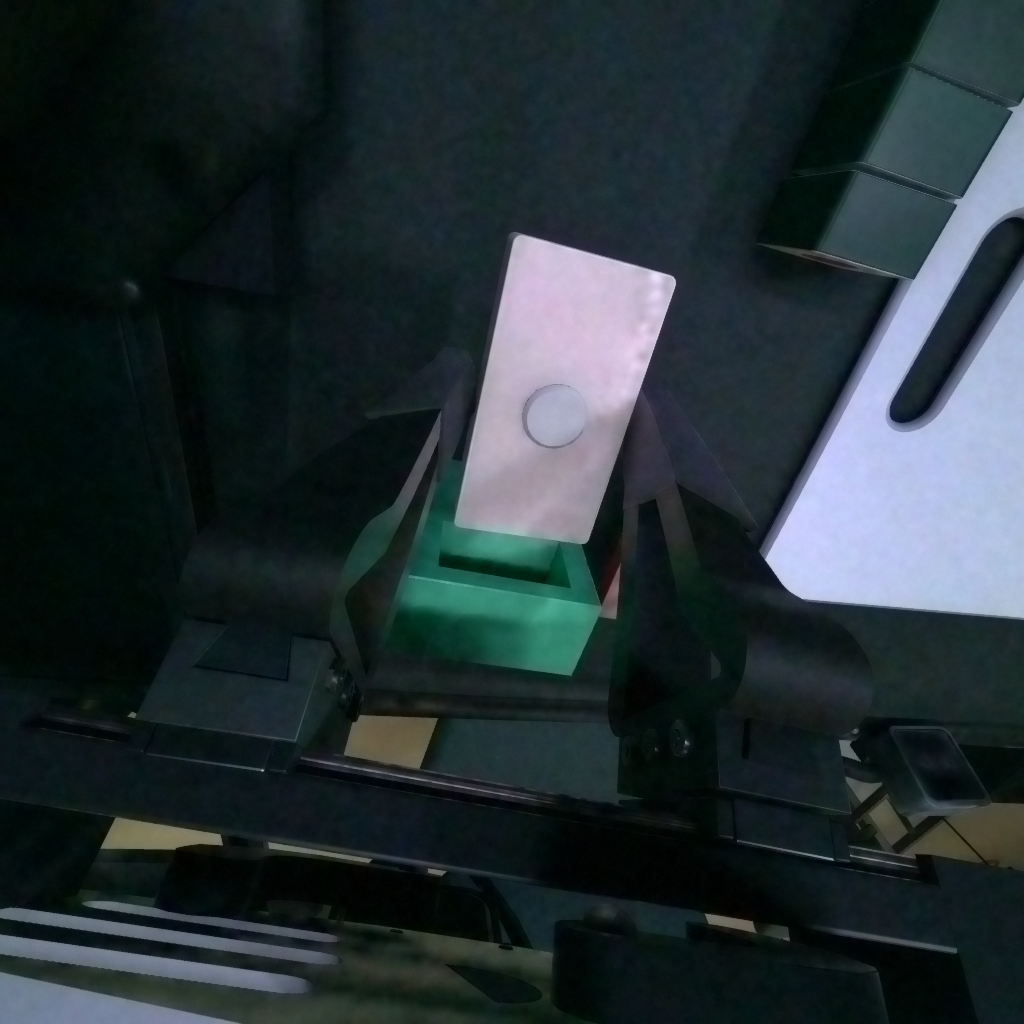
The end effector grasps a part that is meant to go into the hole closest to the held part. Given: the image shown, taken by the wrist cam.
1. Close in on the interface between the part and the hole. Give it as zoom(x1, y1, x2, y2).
zoom(160, 170, 720, 730)
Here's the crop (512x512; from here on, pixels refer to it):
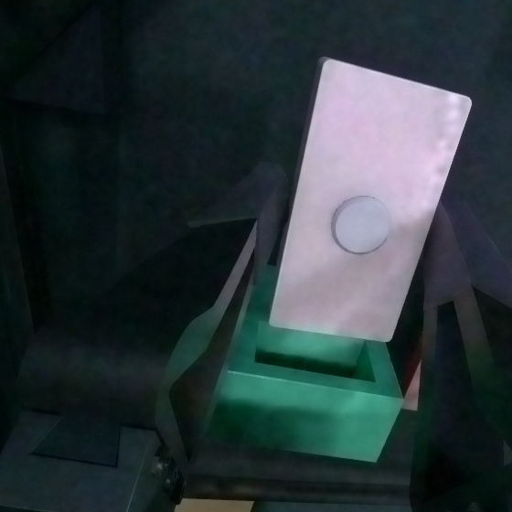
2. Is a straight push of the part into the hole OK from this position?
Not yet. Move the part 11 mm away from the camera. Then slide it straight in.
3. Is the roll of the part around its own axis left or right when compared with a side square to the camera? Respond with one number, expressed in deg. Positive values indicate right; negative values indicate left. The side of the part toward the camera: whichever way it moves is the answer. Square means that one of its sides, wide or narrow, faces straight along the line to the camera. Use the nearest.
+12
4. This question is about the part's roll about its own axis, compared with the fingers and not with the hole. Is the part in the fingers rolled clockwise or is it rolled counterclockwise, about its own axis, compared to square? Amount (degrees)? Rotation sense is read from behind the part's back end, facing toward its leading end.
5° counterclockwise
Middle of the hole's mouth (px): [314, 350]
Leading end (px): [326, 317]
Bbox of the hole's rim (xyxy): [254, 320, 376, 382]
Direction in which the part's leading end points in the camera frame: [-0.23, 0.84, 0.48]
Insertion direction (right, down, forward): [-0.25, 0.84, 0.48]
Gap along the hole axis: 20 mm
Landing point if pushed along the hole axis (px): [310, 367]
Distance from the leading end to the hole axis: 11 mm
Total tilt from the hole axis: 1°
